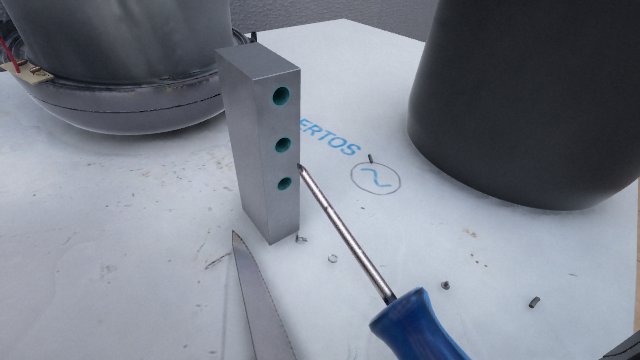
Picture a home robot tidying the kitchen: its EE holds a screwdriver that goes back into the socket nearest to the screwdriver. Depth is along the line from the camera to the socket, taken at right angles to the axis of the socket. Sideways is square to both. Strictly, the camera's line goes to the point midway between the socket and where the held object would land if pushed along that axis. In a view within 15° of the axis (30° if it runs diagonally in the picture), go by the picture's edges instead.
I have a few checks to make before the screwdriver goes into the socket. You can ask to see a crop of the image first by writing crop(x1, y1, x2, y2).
crop(240, 110, 340, 210)
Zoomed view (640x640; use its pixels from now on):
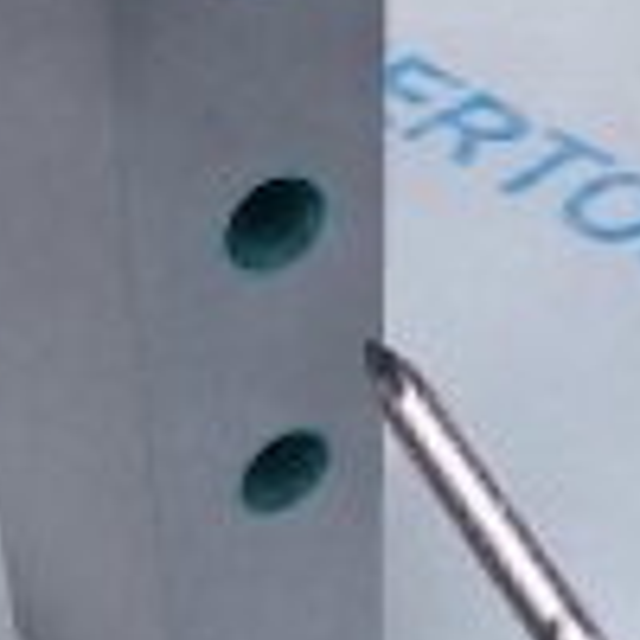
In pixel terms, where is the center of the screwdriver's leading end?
(369, 343)
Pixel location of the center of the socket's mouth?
(275, 225)
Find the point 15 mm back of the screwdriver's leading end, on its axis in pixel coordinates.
(475, 497)
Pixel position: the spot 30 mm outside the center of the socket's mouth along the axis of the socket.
(513, 446)
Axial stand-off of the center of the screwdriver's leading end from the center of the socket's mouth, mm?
13.6 mm
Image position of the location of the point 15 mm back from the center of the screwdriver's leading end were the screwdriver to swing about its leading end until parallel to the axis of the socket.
(492, 460)
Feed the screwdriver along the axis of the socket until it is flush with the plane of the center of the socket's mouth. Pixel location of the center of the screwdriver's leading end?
(270, 249)
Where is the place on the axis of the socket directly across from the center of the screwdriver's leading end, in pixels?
(375, 318)
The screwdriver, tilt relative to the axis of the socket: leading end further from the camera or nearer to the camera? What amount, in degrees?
8° nearer
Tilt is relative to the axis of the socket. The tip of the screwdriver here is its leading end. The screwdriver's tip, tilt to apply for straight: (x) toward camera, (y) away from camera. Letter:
y
